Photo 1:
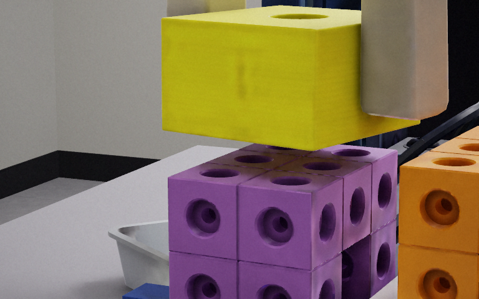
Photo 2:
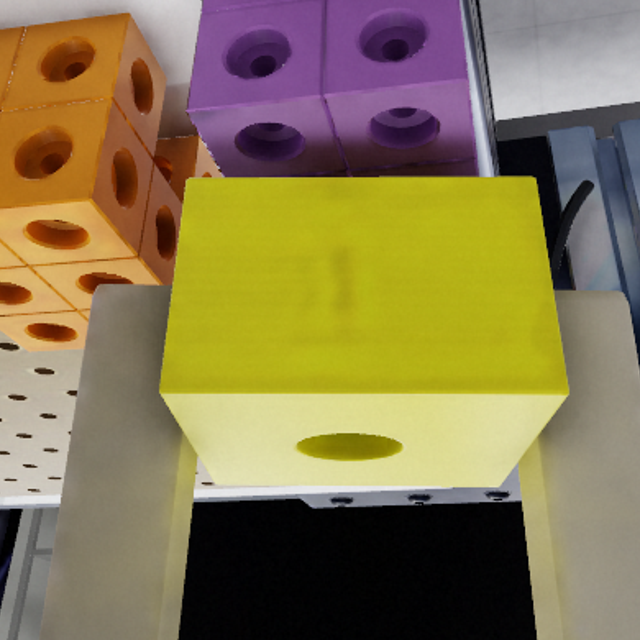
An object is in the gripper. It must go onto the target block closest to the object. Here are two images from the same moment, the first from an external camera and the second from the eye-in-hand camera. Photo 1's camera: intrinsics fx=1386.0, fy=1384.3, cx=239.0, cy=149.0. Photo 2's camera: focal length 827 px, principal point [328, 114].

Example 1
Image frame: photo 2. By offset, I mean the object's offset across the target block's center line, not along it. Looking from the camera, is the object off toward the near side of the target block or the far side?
Far side

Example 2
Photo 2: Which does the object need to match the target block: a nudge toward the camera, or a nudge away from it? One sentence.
It needs a nudge toward the camera.

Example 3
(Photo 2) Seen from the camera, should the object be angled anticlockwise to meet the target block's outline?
Yes

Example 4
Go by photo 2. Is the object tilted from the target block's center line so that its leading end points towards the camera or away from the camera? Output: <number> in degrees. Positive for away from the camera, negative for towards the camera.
-1
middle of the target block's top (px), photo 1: [287, 162]
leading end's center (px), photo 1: [293, 127]
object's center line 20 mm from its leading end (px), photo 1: [293, 53]
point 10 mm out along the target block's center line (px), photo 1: [287, 125]
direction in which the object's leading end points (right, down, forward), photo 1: [0.00, 0.98, 0.18]
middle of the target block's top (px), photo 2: [358, 201]
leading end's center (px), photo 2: [358, 257]
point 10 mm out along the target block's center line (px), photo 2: [359, 254]
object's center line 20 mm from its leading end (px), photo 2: [359, 378]
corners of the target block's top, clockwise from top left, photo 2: [182, 112], [469, 78], [491, 268], [283, 284]
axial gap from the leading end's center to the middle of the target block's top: 9.3 mm
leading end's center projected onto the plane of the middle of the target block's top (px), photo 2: [357, 208]
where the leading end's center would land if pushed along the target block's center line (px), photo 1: [293, 160]
